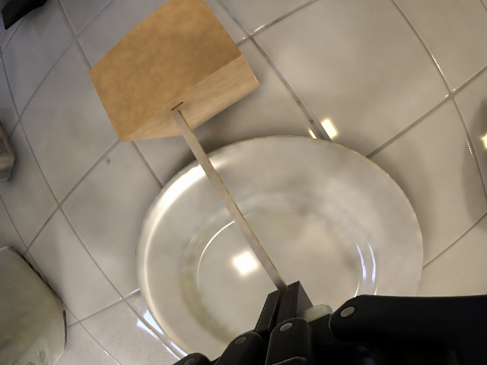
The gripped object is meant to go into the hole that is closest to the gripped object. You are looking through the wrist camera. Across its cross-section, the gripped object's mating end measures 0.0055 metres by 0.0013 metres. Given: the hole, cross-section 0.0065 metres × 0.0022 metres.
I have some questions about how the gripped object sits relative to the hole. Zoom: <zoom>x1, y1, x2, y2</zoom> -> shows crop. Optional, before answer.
<zoom>120, 70, 220, 170</zoom>
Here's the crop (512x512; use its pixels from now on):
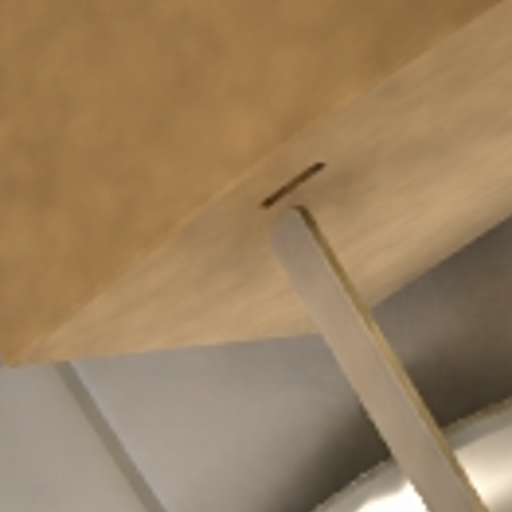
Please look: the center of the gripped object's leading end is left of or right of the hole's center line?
left
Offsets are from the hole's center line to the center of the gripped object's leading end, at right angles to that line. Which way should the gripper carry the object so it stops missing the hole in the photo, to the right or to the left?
It should carry it to the right.
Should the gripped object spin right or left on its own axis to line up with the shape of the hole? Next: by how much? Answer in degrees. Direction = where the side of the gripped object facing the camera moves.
Hard to tell from this view: somewhere between 10° right and 39° right. A closer look or another angle would help.
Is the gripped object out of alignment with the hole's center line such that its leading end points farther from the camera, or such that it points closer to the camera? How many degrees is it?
farther, 6°
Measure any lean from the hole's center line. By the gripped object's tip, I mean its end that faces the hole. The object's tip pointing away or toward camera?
away
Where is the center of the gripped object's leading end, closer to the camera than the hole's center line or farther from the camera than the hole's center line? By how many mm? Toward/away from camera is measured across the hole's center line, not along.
farther, 5 mm
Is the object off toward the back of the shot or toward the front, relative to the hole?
Toward the back
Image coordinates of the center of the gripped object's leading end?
(285, 221)
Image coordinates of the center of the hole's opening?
(291, 186)
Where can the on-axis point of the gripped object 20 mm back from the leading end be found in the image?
(399, 417)
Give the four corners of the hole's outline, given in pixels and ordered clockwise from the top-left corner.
(254, 207), (316, 162), (327, 164), (266, 209)
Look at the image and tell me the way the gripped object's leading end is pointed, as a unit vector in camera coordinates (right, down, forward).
[-0.52, -0.86, 0.01]
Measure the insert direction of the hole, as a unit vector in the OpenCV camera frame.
[-0.51, -0.85, -0.11]
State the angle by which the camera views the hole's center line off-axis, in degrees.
73°
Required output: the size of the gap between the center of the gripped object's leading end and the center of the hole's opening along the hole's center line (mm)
1 mm
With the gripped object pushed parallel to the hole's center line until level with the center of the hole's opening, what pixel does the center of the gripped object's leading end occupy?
(280, 212)
